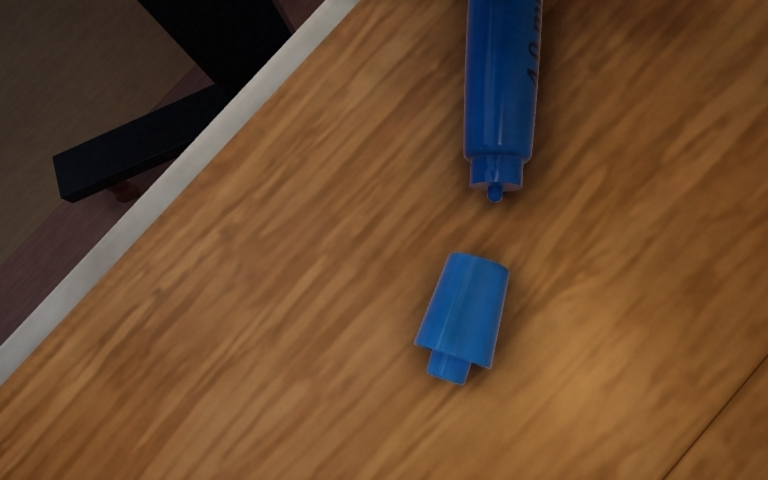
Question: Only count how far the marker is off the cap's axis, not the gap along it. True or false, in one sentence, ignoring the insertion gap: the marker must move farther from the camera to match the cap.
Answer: False, it must not move farther from the camera.
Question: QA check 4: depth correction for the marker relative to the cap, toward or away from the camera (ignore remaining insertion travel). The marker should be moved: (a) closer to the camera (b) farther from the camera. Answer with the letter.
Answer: a
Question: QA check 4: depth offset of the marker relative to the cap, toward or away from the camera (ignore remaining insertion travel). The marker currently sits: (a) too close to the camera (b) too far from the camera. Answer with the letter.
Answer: b
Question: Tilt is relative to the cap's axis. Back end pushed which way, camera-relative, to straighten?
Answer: Away from the camera.
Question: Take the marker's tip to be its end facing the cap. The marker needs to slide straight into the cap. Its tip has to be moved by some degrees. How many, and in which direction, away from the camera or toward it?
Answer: 7 degrees, toward the camera.
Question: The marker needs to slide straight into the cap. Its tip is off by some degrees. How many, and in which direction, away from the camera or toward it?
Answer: 7 degrees, away from the camera.
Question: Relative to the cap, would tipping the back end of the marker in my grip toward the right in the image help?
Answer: Yes
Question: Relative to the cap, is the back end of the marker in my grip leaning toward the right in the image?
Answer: No
